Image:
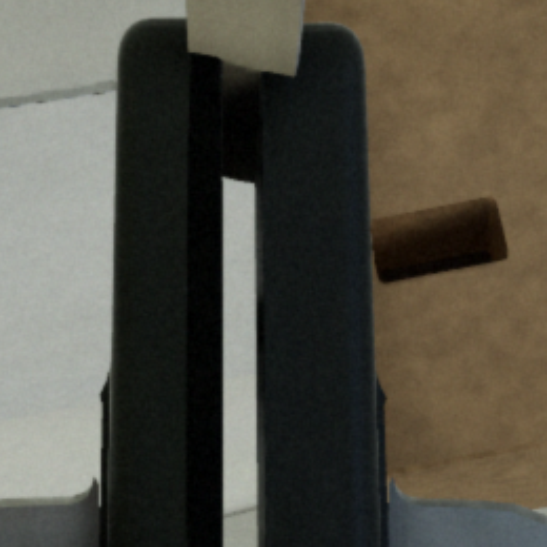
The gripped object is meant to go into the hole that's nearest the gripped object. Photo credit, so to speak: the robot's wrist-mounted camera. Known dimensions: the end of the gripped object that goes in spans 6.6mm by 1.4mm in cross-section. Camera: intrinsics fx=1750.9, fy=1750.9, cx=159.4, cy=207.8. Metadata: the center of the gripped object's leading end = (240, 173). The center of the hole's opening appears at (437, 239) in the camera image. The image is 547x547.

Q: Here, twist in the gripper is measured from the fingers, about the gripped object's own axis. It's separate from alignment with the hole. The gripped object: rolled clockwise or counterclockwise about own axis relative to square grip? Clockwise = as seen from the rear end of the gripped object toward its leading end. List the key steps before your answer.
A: Across its leading end, its midline runs from (202, 165) to (278, 180)
Square in the fingers, that would run from (201, 173) to (279, 173)
So it's rolled about 12° clockwise
=> clockwise

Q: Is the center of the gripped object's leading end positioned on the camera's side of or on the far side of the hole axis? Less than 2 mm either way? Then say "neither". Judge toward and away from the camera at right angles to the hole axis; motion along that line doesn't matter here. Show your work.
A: Leading end at (240, 173), hole at (437, 239)
Gap along the axis ≈ 23.7 mm
Pushed straight in, it lands at (270, 268)
Its miss has a component of 4.9 px towards the camera
Scale that way ≈ 11.42 px/mm
Offset = 4.9 / 11.42 = 0.4 mm
=> neither

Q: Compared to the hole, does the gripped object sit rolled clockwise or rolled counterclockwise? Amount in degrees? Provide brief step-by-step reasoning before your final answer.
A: Across its leading end, its midline runs from (202, 165) to (278, 180)
Matched to the hole, that would run from (202, 179) to (279, 166)
So it's rolled about 22° clockwise
=> 22° clockwise

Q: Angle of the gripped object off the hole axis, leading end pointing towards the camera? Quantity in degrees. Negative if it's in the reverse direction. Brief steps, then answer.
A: If it were straight, the gripped object would be seen about 21° from end-on
It's seen about 20° from end-on
Its rear end leans 21 - 20 = 1° towards the camera, so its leading end points away from the camera
=> -1

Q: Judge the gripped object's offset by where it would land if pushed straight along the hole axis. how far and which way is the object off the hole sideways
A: 14.1 mm left

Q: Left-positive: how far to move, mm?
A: -14.1 mm
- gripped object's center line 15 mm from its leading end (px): (242, 93)
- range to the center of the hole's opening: 14.8 cm
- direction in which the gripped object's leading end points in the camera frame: [0.03, 0.32, 0.95]
